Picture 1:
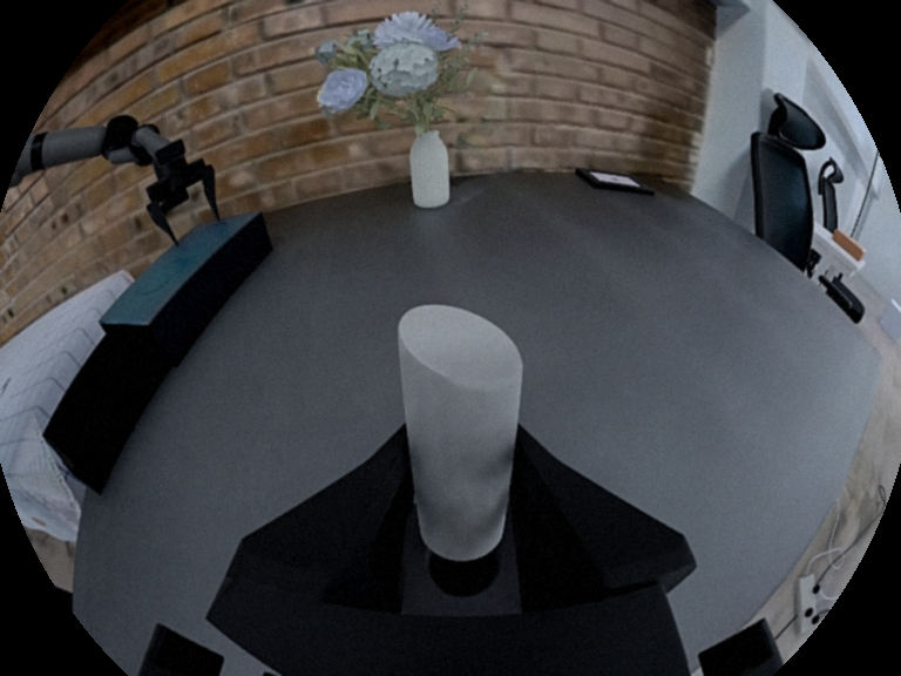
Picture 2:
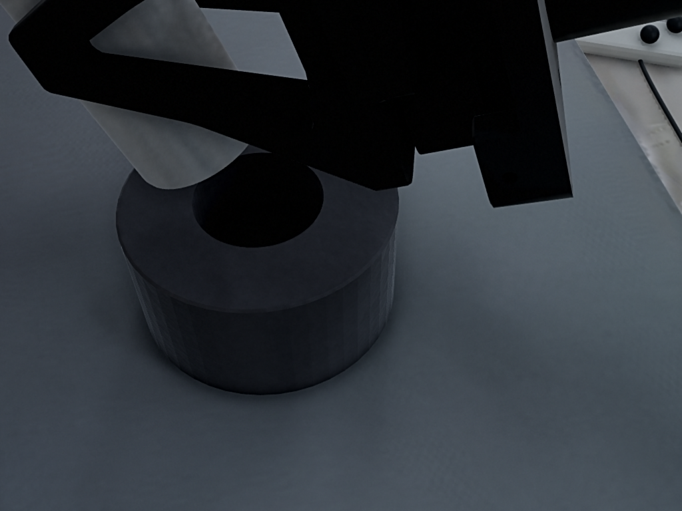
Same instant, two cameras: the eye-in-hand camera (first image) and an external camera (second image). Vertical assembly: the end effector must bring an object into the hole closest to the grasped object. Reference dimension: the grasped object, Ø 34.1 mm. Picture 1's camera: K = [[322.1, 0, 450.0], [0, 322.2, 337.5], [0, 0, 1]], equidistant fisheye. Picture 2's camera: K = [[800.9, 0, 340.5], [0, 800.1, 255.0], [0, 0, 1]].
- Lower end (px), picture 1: (461, 528)
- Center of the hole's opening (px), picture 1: (462, 560)
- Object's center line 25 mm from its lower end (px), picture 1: (461, 490)
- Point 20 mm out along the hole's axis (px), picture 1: (462, 555)
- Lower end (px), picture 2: (202, 141)
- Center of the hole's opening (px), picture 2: (257, 197)
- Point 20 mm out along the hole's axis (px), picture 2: (250, 141)
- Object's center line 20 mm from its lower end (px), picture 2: (157, 79)
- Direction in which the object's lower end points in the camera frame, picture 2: [0.40, 0.63, 0.67]
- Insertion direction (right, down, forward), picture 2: [0.01, 0.64, 0.77]
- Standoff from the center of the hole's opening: 1.92 cm
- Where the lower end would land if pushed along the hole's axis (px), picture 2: (212, 195)
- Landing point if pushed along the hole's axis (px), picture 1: (461, 536)
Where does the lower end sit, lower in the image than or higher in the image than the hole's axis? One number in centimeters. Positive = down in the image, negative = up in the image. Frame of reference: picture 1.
-1.22
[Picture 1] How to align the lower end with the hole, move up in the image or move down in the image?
Down
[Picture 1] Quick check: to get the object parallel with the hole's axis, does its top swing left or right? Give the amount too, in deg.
Left, 0.7 deg
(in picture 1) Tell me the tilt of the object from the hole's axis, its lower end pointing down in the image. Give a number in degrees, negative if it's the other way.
23.1
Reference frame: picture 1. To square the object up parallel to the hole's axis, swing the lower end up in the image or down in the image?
Up
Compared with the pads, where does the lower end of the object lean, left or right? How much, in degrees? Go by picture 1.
Right, 0.1 deg
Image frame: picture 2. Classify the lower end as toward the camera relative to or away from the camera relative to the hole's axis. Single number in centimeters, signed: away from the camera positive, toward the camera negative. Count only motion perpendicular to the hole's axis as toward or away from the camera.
0.34
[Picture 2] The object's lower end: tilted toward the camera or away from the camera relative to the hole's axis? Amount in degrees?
Toward, 7.8 deg
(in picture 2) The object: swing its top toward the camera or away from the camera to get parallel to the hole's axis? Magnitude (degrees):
Toward, 7.8 deg
